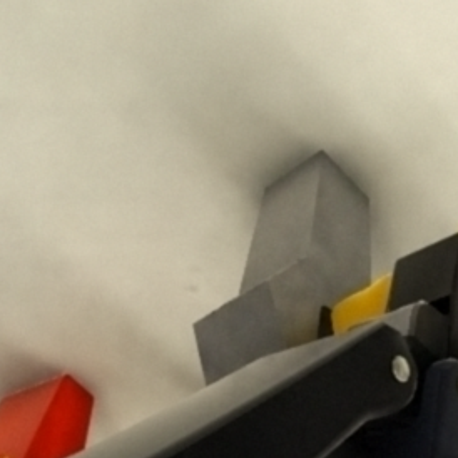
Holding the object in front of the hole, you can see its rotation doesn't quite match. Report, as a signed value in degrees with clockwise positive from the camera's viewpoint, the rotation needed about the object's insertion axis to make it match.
+17 degrees

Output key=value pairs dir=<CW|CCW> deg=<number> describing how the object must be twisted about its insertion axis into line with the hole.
dir=CW deg=17

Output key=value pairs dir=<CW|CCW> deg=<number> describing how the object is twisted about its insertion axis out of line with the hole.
dir=CCW deg=17
